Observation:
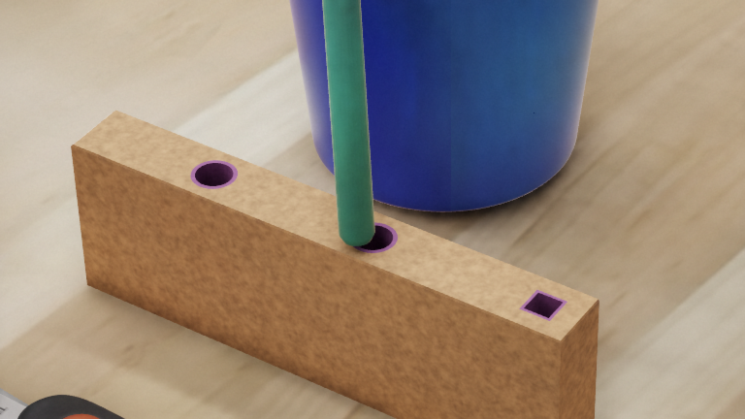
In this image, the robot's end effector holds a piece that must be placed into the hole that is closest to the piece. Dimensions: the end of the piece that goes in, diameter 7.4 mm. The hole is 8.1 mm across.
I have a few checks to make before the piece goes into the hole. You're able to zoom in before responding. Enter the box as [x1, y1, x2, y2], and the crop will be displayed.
[270, 90, 460, 280]
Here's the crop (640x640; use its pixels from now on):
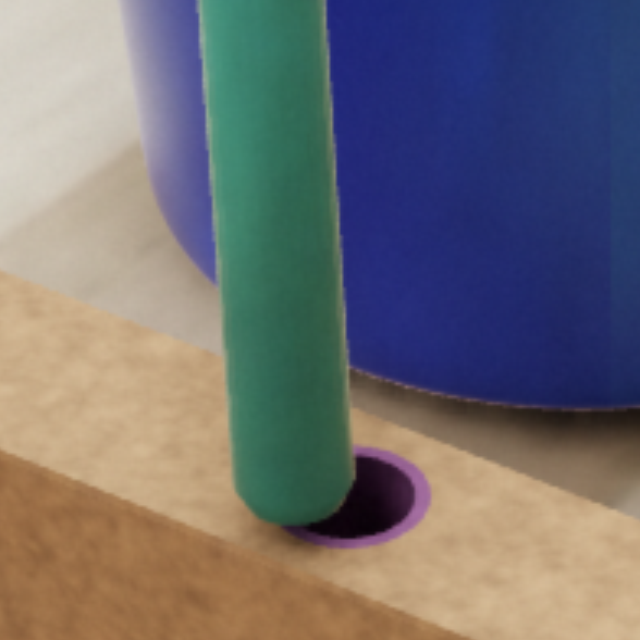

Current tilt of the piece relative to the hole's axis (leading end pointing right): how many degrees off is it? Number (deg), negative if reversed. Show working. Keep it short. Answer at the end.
Leading end at (295, 504)
30 mm back along its center line: (263, 48)
If it were straight, that would be at (281, 100)
The difference has a component of 16.5 px left
At about 17.21 px/mm, that's 16.5 / 17.21 = 1.0 mm
Its upper end leans asin(1.0 / 30) = 2° that way, so its leading end points right
Answer: +2

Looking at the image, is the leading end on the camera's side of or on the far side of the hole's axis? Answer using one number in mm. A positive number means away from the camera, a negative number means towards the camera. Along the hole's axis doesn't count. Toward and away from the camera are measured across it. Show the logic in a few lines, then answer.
Leading end at (295, 504), hole at (348, 496)
Gap along the axis ≈ 1.0 mm
Pushed straight in, it lands at (295, 516)
Its miss has a component of 18.4 px towards the camera
Scale that way ≈ 10.45 px/mm
Offset = 18.4 / 10.45 = 1.8 mm
Answer: -1.8

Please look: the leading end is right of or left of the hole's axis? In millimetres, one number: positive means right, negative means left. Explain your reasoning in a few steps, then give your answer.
Leading end at (295, 504), hole at (348, 496)
Gap along the axis ≈ 1.0 mm
Pushed straight in, it lands at (295, 516)
Its miss has a component of 53.6 px left
Scale that way ≈ 16.64 px/mm
Offset = 53.6 / 16.64 = 3.2 mm
Answer: -3.2

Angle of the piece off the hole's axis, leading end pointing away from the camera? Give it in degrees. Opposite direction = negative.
-12

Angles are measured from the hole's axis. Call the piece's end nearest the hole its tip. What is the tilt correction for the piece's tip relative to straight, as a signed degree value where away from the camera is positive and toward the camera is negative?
+12°

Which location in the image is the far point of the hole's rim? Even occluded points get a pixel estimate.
(347, 454)

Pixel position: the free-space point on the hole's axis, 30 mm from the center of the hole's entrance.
(337, 94)

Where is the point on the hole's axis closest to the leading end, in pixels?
(348, 484)
